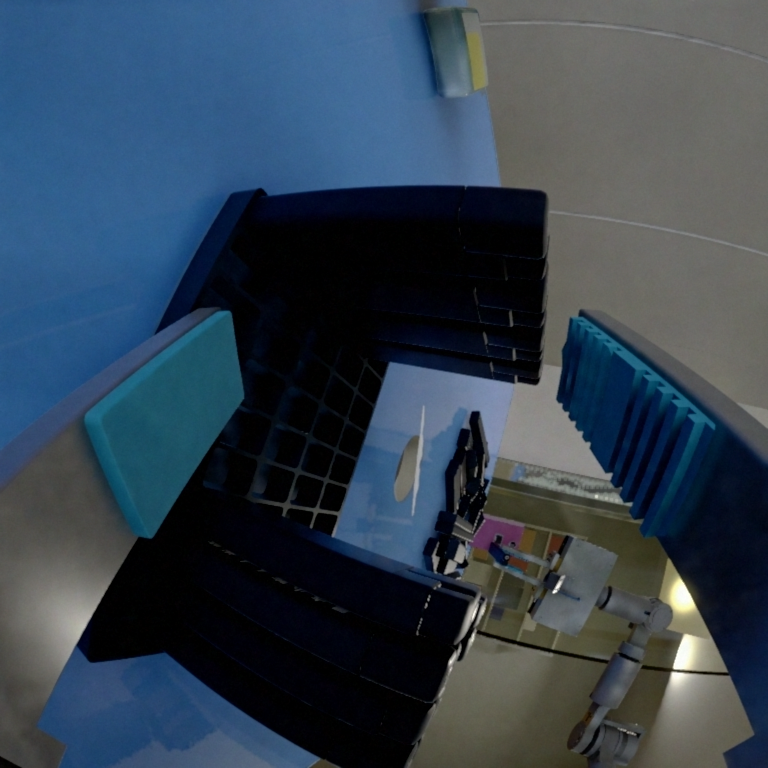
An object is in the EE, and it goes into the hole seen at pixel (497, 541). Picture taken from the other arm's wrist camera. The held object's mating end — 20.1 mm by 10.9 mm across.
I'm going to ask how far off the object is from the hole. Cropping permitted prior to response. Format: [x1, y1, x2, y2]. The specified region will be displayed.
[440, 490, 540, 590]
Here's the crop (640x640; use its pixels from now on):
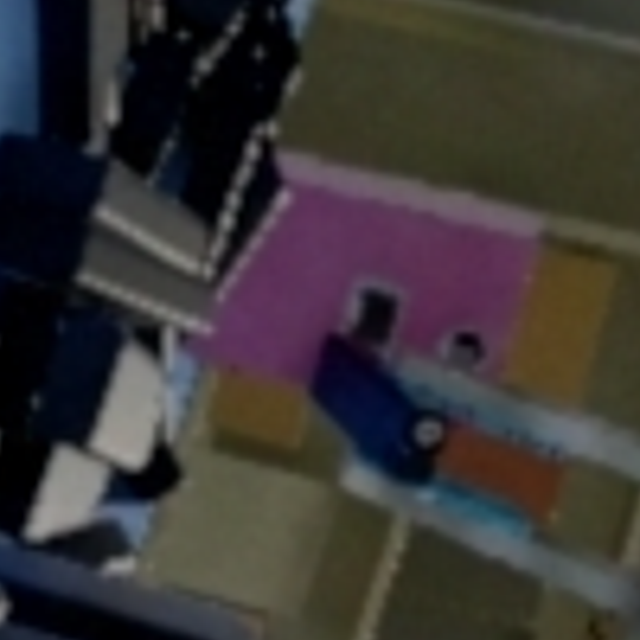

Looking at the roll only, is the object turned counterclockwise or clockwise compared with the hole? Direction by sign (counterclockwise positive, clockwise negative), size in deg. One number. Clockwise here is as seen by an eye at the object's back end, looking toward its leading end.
-1

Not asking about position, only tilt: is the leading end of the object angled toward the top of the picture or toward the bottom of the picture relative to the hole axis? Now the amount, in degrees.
3 degrees up

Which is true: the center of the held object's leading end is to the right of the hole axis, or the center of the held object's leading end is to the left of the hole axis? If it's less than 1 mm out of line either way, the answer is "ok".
Left

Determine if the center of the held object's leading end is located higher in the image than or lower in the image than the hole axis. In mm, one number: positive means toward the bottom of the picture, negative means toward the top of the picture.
+10.0

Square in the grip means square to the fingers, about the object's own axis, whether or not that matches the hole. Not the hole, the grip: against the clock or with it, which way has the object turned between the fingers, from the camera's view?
against

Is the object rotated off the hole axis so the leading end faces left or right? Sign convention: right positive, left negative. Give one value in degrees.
-22

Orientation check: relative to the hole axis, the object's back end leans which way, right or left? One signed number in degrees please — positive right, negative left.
+22
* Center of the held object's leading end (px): [333, 367]
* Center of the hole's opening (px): [370, 327]
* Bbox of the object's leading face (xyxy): [304, 328, 363, 406]
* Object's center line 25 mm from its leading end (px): [360, 392]
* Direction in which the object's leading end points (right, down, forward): [-0.01, 0.14, 0.99]
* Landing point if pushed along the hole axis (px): [335, 363]
